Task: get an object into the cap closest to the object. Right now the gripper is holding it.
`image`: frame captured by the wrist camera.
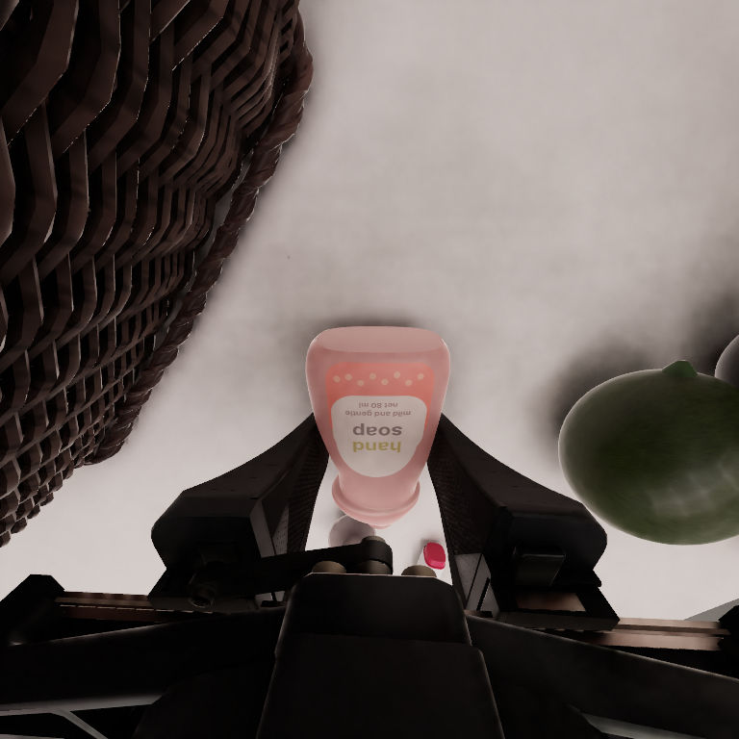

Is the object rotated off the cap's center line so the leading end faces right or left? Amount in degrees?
4° left
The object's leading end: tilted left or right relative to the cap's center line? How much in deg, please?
4° left
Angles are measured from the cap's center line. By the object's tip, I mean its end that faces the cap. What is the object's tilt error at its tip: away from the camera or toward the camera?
The tip is off by 10° away from the camera.
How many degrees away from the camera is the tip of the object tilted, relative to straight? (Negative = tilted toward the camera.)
10°
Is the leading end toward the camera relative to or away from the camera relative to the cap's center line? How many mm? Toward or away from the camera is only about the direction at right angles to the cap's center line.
1 mm away
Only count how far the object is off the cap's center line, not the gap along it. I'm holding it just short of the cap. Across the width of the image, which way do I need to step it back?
To the left.
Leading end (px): [379, 512]
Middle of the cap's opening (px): [352, 533]
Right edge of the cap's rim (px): [372, 530]
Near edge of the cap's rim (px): [353, 555]
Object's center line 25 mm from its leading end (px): [380, 484]
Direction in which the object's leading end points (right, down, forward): [-0.01, 0.87, 0.48]
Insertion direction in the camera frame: [0.08, 0.94, 0.33]
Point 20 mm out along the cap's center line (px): [348, 508]
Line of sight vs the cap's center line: 37°
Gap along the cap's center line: 12 mm
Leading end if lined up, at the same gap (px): [349, 519]
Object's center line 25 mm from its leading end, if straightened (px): [376, 478]
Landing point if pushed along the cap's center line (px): [380, 526]
